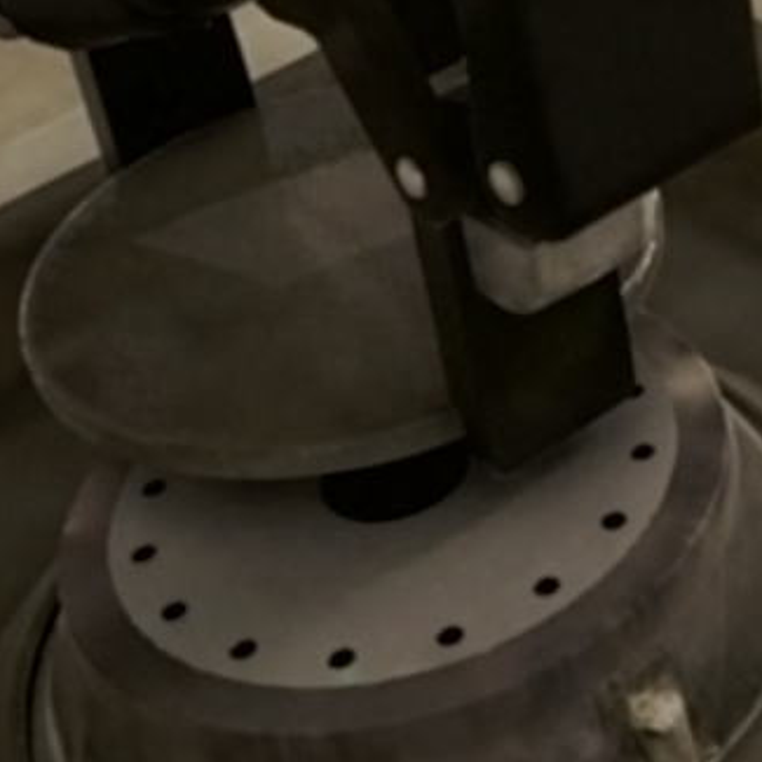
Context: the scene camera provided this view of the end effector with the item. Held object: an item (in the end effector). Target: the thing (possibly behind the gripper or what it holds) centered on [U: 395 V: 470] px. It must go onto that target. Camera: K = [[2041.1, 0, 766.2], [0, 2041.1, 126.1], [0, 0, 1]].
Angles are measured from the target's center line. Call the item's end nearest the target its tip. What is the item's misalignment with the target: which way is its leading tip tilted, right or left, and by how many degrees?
Left, 2 degrees

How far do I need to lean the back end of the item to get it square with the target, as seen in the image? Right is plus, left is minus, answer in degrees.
-2°

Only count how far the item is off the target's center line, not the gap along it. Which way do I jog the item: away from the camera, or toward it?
toward

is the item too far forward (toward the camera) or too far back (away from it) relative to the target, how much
too far back, 31.7 mm
